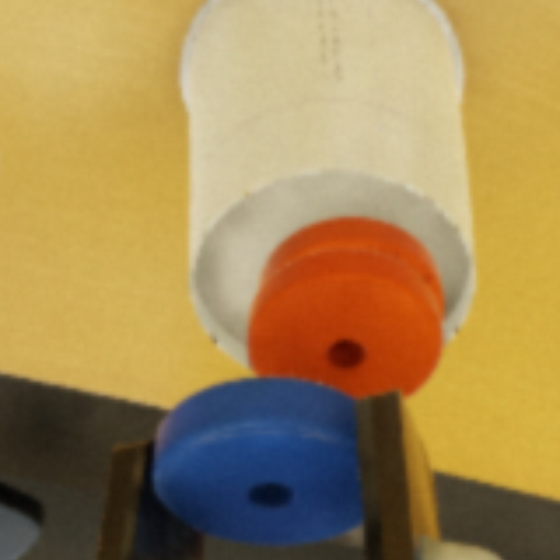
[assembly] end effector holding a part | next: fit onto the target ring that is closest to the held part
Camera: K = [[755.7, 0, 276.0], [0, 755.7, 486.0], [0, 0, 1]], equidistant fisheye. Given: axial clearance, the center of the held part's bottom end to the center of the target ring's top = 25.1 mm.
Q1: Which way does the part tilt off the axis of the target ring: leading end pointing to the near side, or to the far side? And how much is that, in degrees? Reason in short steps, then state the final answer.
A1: Leading end at [272, 443]
10 mm back along its center line: [271, 497]
If it were straight, that would be at [270, 494]
The difference has a component of 3.1 px to the far side
At about 3.66 px/mm, that's 3.1 / 3.66 = 0.8 mm
Its tail end leans asin(0.8 / 10) = 5° that way, so its leading end points to the near side
Final answer: 5 degrees to the near side
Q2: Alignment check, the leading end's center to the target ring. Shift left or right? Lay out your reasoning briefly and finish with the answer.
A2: Leading end at [272, 443], target ring at [345, 355]
Gap along the axis ≈ 25.1 mm
Pushed straight on, it lands at [276, 337]
Its miss has a component of 69.1 px left
Scale that way ≈ 5.37 px/mm
Offset = 69.1 / 5.37 = 12.9 mm
Final answer: Right
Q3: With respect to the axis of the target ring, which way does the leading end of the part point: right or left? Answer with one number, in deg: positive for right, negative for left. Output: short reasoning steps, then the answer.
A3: Leading end at [272, 443]
10 mm back along its center line: [271, 497]
If it were straight, that would be at [270, 494]
The difference has a component of 0.3 px right
At about 6.43 px/mm, that's 0.3 / 6.43 = 0.0 mm
Its tail end leans asin(0.0 / 10) = 0° that way
Final answer: 0
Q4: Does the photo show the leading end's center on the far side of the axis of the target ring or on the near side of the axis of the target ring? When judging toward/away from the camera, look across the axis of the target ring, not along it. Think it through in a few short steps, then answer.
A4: Leading end at [272, 443], target ring at [345, 355]
Gap along the axis ≈ 25.1 mm
Pushed straight on, it lands at [276, 337]
Its miss has a component of 19.0 px to the near side
Scale that way ≈ 3.83 px/mm
Offset = 19.0 / 3.83 = 5.0 mm
Final answer: Near side
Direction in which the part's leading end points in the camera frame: [0.02, -0.86, 0.51]
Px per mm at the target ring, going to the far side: 3.7
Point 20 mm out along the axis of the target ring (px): [349, 437]
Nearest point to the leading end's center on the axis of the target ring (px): [350, 461]
